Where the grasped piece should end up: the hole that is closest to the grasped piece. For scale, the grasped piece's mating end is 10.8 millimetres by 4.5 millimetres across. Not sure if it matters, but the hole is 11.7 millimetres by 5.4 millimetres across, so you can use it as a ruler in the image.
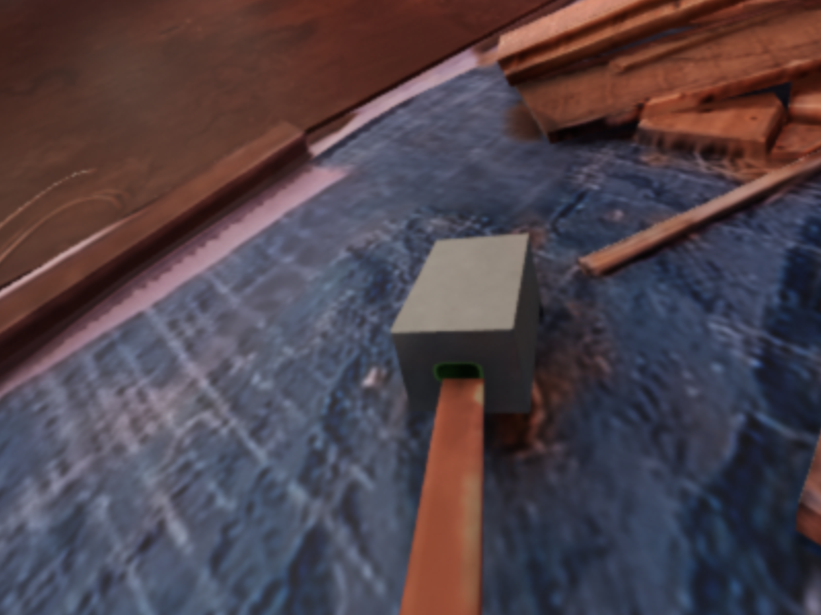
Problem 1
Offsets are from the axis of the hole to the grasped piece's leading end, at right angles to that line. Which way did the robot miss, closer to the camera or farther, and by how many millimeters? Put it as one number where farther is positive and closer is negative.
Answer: -3.0 mm
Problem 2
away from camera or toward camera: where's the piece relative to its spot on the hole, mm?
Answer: toward camera, 3.0 mm
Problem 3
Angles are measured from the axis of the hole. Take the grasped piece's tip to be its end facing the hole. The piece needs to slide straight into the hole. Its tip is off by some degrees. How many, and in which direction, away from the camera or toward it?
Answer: 15 degrees, away from the camera.
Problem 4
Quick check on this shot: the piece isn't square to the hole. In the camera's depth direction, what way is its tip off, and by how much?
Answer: Away from the camera, 15°
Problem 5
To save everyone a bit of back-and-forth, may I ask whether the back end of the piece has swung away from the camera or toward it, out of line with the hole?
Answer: Toward
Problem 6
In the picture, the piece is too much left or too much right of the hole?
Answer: Too much right
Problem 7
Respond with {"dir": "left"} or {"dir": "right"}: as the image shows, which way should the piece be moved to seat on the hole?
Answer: {"dir": "left"}
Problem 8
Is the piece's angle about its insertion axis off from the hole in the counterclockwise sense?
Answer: No.
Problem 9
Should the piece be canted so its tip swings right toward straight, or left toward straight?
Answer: Right
